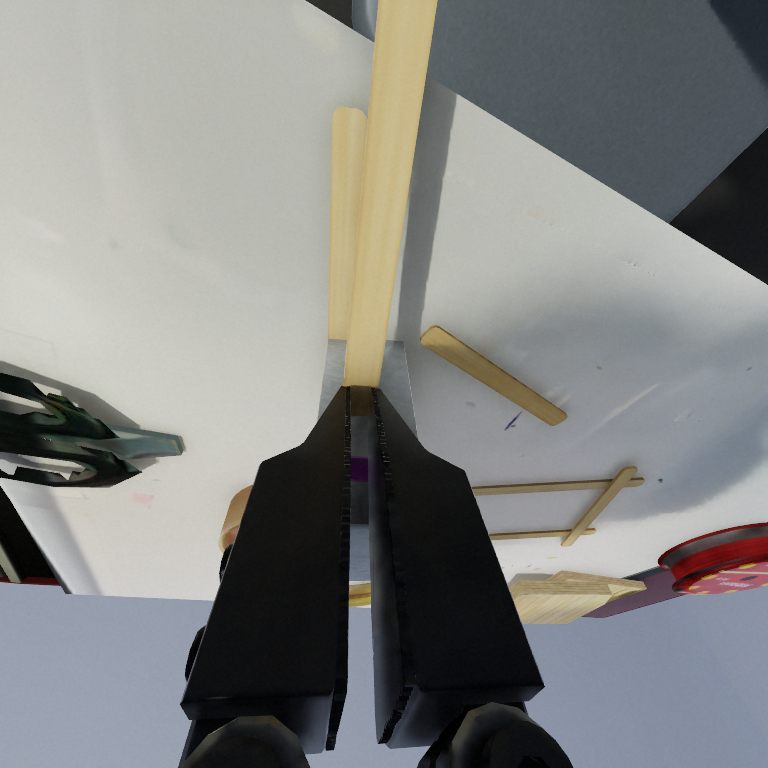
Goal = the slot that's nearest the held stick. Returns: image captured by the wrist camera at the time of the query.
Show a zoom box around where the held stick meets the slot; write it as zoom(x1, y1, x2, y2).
zoom(220, 320, 480, 580)
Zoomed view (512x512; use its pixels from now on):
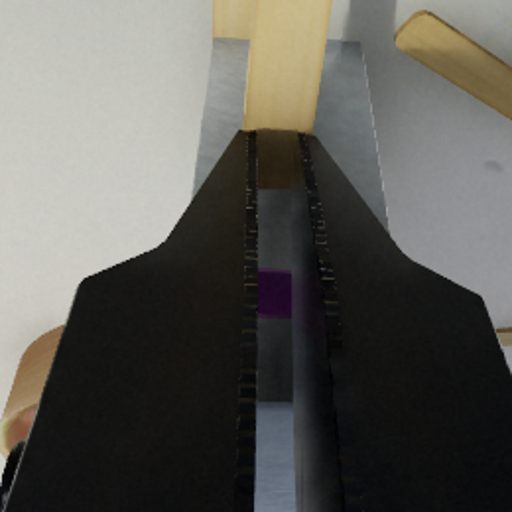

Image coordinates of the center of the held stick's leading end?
x=270, y=186

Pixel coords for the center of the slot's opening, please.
x=286, y=293

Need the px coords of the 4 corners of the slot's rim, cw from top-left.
x=235, y=270, x=335, y=274, x=337, y=316, x=233, y=313

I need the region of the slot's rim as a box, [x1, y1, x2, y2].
[233, 270, 337, 316]

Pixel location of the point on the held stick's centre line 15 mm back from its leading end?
x=283, y=82

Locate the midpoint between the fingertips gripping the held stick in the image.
x=273, y=135

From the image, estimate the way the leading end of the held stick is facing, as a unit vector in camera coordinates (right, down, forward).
[-0.14, 0.87, 0.47]

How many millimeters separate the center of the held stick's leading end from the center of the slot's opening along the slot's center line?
9.2 mm

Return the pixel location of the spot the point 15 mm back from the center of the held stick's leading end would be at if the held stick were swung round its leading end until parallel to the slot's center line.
x=280, y=98

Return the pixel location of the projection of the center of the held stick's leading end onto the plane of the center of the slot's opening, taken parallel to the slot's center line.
x=265, y=229

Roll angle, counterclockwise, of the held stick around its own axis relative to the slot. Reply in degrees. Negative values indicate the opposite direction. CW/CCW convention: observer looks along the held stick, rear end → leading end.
7

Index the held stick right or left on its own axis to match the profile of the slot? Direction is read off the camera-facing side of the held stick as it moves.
Left

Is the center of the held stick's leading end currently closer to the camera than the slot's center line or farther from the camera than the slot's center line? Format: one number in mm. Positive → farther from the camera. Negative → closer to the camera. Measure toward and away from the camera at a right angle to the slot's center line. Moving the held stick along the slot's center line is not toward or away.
9.7

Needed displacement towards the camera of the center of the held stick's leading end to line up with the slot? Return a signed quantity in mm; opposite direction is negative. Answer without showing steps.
9.7

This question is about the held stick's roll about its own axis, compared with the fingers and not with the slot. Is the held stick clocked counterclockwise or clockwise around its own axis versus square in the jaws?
Counterclockwise

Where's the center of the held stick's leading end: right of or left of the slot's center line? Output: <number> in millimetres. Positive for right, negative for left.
-4.0

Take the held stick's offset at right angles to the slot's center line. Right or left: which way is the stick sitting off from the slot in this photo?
left

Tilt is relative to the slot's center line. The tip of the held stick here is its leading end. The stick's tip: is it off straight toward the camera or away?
Toward, by 14°.

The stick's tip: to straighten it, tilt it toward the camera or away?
Away, by 14°.
